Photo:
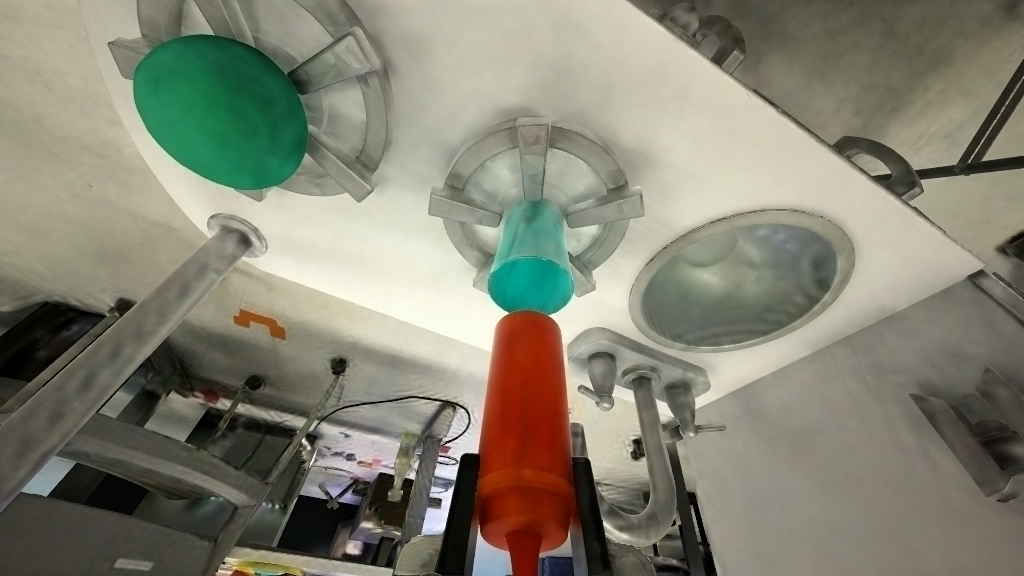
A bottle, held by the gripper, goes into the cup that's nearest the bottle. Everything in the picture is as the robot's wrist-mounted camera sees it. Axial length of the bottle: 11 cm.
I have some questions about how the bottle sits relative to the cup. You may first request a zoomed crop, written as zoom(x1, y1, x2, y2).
zoom(430, 146, 860, 576)
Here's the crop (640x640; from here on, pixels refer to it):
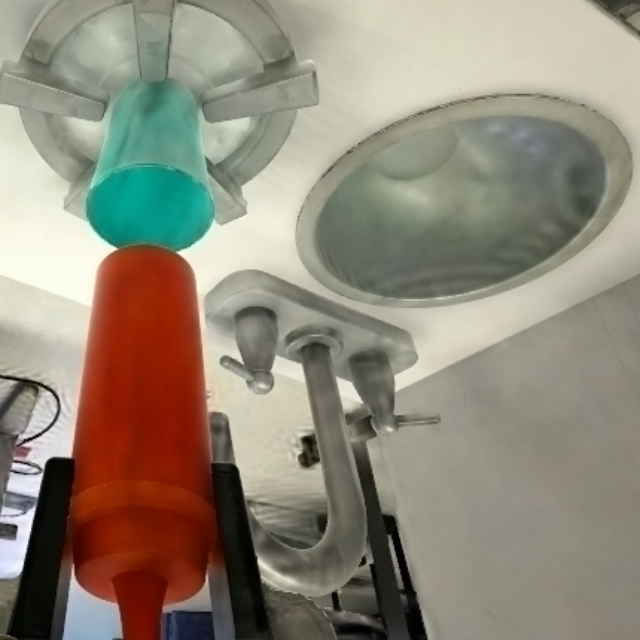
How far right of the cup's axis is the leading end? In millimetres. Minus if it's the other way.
0
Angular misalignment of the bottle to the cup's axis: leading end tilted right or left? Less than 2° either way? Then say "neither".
neither
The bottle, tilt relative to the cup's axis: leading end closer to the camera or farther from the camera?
farther
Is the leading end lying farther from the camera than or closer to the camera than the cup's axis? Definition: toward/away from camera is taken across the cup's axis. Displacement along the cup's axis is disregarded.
farther
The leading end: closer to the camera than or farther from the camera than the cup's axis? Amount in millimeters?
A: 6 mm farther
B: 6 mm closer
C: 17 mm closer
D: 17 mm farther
A
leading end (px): (145, 279)
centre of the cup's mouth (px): (149, 214)
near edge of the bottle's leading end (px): (147, 241)
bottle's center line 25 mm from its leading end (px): (142, 336)
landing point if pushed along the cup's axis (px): (148, 225)
